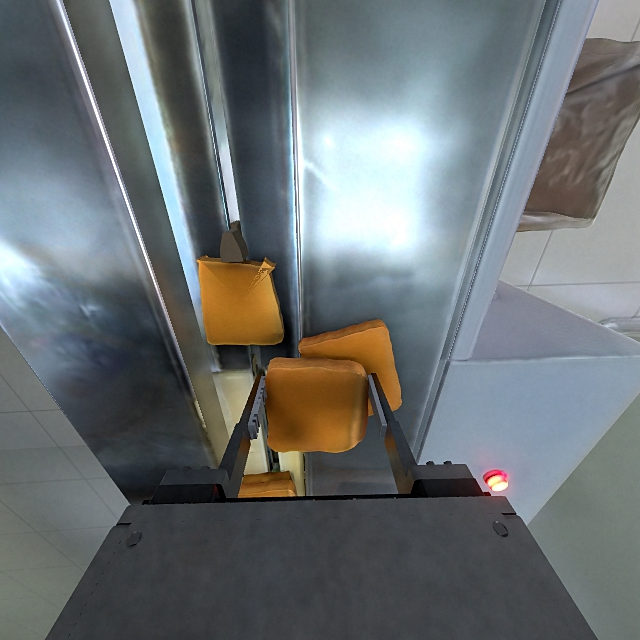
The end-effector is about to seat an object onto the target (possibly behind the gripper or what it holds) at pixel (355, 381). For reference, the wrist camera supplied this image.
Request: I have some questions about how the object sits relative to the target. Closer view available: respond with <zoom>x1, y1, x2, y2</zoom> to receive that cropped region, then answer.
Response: <zoom>200, 240, 470, 510</zoom>
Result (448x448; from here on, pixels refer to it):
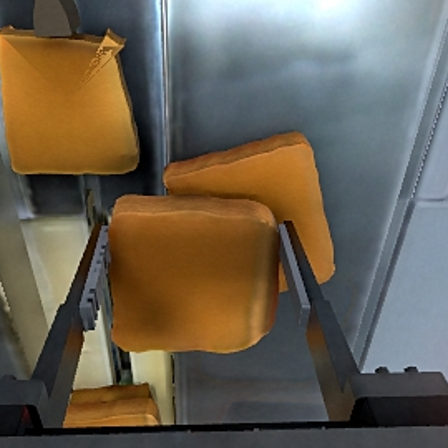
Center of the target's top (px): x=257, y=235
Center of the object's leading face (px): x=194, y=269
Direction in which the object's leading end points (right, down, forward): [-0.02, -0.48, 0.88]
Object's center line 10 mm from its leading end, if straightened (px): x=195, y=285
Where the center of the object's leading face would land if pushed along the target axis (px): x=193, y=261
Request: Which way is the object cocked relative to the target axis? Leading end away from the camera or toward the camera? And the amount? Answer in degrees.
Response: 0°
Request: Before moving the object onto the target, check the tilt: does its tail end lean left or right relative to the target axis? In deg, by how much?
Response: Left, 2°
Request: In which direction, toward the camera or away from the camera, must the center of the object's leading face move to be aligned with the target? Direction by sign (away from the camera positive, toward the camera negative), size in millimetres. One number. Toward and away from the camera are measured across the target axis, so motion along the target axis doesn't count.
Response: -11.1
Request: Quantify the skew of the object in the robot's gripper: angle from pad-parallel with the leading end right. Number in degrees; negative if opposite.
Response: 0
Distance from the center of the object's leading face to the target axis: 35.1 mm
